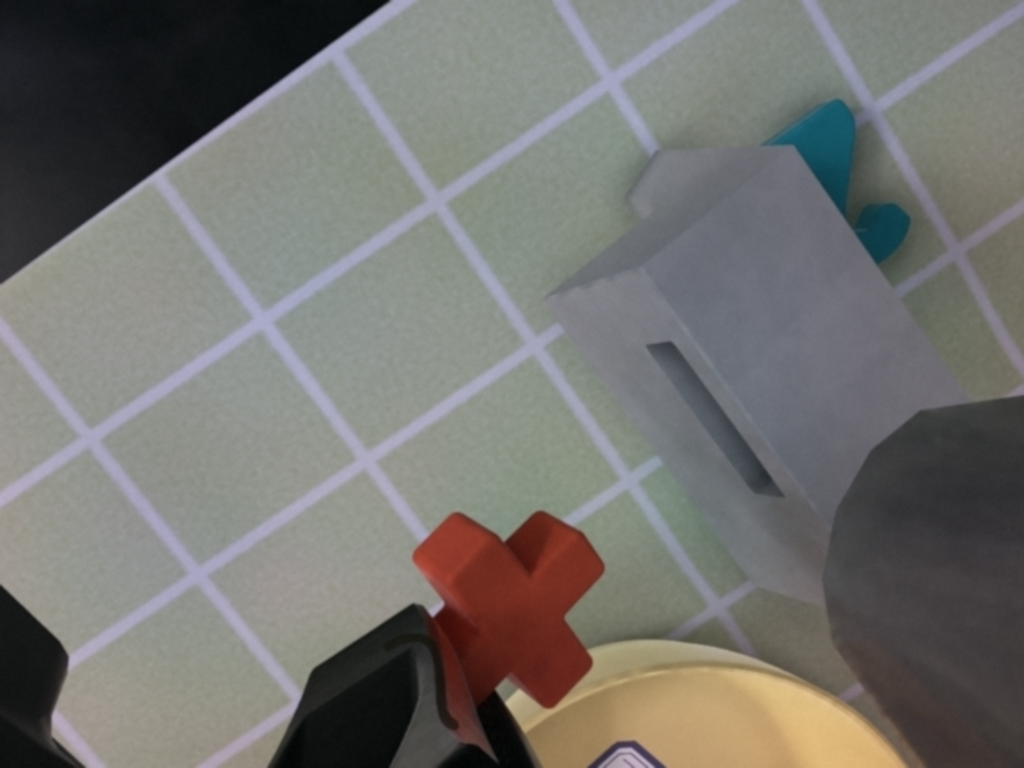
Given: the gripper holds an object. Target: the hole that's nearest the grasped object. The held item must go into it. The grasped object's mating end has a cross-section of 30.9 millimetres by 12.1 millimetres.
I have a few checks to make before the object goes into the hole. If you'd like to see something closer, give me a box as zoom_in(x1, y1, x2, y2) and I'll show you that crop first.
zoom_in(310, 130, 930, 750)
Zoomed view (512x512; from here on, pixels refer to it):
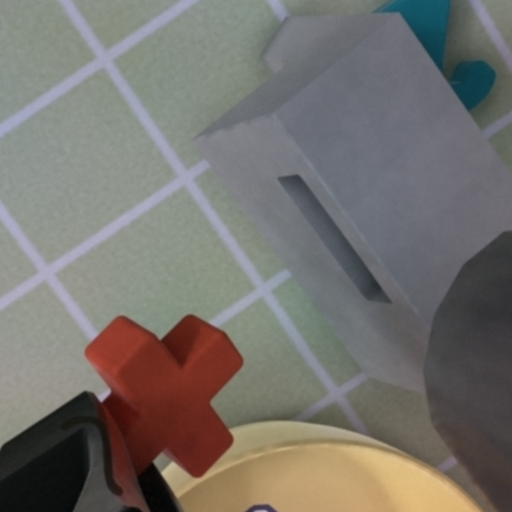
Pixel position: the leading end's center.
x=218, y=335
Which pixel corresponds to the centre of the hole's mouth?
x=333, y=239
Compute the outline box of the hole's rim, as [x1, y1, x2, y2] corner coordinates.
[275, 174, 394, 304]
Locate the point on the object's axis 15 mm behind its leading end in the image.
x=164, y=391
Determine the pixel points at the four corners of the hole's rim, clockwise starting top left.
x=275, y=177, x=299, y=174, x=394, y=304, x=365, y=299
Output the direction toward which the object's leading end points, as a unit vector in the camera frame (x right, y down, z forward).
[0.69, -0.67, 0.26]
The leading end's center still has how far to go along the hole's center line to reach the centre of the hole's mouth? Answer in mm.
30 mm
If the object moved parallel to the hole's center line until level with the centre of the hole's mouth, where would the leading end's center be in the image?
x=332, y=239
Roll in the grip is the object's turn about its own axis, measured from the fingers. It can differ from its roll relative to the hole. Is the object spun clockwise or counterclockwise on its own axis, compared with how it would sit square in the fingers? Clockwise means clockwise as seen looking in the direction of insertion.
Clockwise
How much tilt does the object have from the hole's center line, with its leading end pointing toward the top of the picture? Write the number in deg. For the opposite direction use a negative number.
+6
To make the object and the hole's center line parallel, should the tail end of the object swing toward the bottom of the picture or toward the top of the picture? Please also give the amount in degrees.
6° up
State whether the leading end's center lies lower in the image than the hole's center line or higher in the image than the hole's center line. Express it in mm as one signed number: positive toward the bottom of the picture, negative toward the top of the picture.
0
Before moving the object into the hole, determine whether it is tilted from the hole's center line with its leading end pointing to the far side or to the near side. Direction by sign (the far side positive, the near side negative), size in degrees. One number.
+3
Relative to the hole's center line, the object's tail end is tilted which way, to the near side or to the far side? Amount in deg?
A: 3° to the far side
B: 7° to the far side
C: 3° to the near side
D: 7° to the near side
C
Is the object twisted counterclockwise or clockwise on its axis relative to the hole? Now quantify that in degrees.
22° clockwise
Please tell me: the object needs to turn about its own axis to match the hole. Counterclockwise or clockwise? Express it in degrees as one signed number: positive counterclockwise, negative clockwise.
+22
